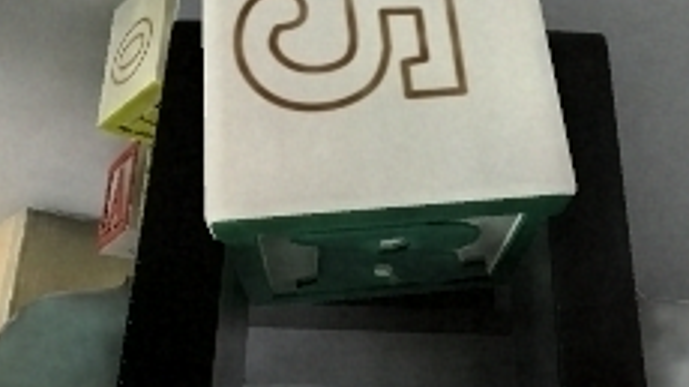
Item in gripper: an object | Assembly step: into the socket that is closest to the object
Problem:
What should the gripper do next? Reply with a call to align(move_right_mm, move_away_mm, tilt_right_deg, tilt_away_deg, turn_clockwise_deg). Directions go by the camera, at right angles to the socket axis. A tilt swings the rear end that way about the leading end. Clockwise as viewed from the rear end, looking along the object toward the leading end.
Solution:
align(1.9, 1.0, 1, 1, 7)
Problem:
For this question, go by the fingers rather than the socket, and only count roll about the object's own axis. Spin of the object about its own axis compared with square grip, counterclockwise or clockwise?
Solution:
counterclockwise
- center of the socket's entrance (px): [382, 179]
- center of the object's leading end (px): [368, 169]
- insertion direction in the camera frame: [-0.05, 0.44, 0.89]
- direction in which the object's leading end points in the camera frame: [-0.03, 0.44, 0.90]
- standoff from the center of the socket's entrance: 5.3 mm
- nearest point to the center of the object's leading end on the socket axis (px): [385, 163]
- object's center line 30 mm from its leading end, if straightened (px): [381, 42]
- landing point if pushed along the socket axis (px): [366, 185]
